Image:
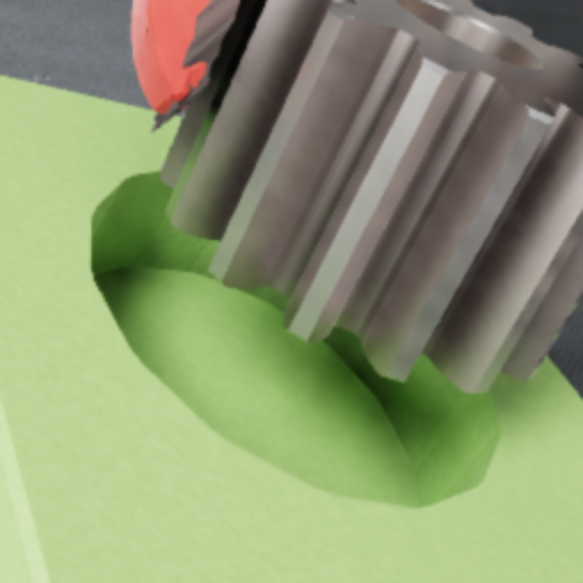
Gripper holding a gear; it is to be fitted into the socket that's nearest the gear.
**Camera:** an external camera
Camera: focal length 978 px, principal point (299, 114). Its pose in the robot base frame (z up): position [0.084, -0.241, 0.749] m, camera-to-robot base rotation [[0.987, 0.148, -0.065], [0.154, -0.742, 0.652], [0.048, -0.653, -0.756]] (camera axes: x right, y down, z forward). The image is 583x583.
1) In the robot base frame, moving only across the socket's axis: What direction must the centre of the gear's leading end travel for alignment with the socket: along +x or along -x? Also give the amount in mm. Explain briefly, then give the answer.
Move right ≈ -0.8 mm, along [0.90, -0.36, -0.23]
Move to the far side ≈ -2.3 mm, along [0.19, 0.82, -0.54]
x: -0.8 × 0.9 + -2.3 × 0.19 = -1.2 mm
Answer: 1.2 mm -x
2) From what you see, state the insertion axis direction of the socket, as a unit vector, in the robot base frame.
[-0.38, -0.44, -0.81]
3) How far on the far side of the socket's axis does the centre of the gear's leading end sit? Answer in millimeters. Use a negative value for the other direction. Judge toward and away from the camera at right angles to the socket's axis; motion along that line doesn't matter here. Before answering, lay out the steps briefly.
Leading end at (352, 251), socket at (303, 311)
Gap along the axis ≈ 7.7 mm
Pushed straight in, it lands at (315, 307)
Its miss has a component of 10.9 px to the far side
Scale that way ≈ 4.83 px/mm
Offset = 10.9 / 4.83 = 2.3 mm
Answer: +2.3
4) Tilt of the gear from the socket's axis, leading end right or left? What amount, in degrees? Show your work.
Leading end at (352, 251)
20 mm back along its center line: (440, 81)
If it were straight, that would be at (459, 93)
The difference has a component of 22.1 px left
At about 10.54 px/mm, that's 22.1 / 10.54 = 2.1 mm
Its rear end leans asin(2.1 / 20) = 6° that way, so its leading end points right
Answer: 6 degrees right
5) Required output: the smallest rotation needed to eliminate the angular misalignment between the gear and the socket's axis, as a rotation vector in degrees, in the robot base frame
[3, 4, -4]
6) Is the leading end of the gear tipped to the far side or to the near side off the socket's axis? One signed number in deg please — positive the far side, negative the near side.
-2
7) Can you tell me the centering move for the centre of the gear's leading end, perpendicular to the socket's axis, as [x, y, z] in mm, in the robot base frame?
[-1.1, -1.6, 1.4]
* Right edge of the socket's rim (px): (498, 448)
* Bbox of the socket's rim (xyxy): [91, 168, 496, 507]
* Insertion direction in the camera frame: [-0.49, 0.80, 0.35]
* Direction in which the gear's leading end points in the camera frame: [-0.40, 0.86, 0.31]
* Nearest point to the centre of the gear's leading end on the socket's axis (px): (340, 255)
